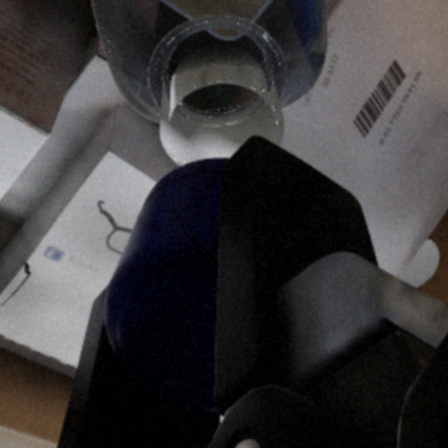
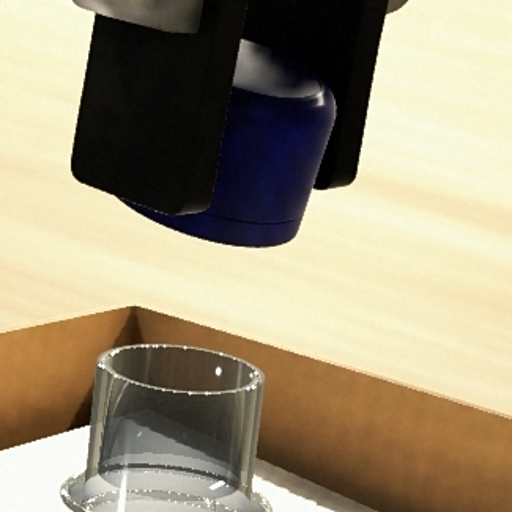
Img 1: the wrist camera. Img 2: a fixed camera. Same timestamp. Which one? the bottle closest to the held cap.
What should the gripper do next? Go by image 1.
Tilt the held cap's tail end 10.6 deg right and 7.6 deg farther from the camera, pivoting on its leading end. Move the held cap 4.0 mm closer to the camera. Then push it straight on.
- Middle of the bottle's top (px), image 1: (222, 130)
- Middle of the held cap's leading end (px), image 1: (229, 236)
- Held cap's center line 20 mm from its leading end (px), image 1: (209, 332)
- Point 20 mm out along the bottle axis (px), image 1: (227, 197)
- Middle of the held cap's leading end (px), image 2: (199, 201)
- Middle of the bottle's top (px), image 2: (180, 369)
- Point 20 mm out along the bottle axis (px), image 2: (195, 240)
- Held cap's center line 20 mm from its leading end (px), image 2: (239, 78)
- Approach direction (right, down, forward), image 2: [-0.10, 0.94, 0.31]
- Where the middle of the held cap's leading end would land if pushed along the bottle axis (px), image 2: (181, 361)
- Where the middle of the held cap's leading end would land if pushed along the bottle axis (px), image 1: (222, 146)
